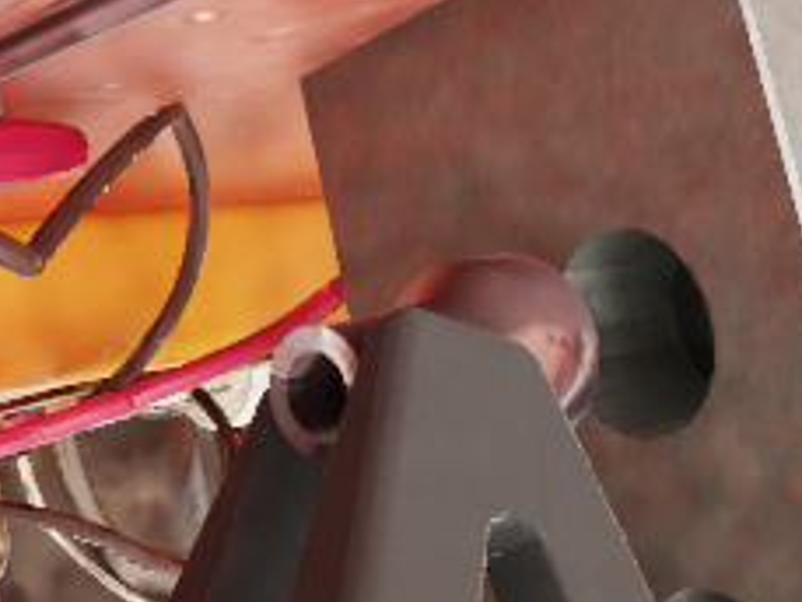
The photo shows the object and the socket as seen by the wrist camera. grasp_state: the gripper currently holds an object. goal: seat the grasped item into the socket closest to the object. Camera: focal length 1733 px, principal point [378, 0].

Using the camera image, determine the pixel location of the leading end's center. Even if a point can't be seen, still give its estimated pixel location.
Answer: [531, 346]
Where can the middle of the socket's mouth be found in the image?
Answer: [631, 334]
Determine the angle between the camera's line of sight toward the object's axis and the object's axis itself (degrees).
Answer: 40
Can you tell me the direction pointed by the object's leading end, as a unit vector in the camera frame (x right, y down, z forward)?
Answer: [0.69, 0.01, 0.72]
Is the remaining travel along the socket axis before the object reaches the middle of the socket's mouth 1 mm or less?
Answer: No
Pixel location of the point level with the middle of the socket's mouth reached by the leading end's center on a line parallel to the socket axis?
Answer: [615, 329]
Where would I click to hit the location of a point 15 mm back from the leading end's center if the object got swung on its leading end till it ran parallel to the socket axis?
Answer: [384, 376]
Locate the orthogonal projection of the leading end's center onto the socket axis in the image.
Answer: [546, 351]
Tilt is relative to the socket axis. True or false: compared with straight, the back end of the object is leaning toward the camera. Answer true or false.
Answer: true
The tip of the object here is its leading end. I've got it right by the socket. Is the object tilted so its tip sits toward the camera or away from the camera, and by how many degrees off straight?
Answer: Tip away from the camera, 11°
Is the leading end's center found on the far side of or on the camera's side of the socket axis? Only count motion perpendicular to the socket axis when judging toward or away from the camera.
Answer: Far side
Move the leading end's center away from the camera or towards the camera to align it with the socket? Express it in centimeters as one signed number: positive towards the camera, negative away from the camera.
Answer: 0.18
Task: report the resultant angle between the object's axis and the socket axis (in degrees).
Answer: 11
